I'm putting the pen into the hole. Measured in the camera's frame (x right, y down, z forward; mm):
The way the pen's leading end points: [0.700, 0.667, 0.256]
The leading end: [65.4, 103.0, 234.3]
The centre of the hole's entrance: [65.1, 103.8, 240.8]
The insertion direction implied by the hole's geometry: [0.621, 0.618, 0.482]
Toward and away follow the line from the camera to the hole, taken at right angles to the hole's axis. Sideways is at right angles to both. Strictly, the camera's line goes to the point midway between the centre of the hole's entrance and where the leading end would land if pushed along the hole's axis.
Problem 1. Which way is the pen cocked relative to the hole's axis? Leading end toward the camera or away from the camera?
toward
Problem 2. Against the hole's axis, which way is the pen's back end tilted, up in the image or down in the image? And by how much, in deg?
up, 1.3°
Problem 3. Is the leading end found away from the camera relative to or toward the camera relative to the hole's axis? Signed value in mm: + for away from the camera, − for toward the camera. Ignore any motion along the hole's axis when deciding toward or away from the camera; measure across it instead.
-5.5
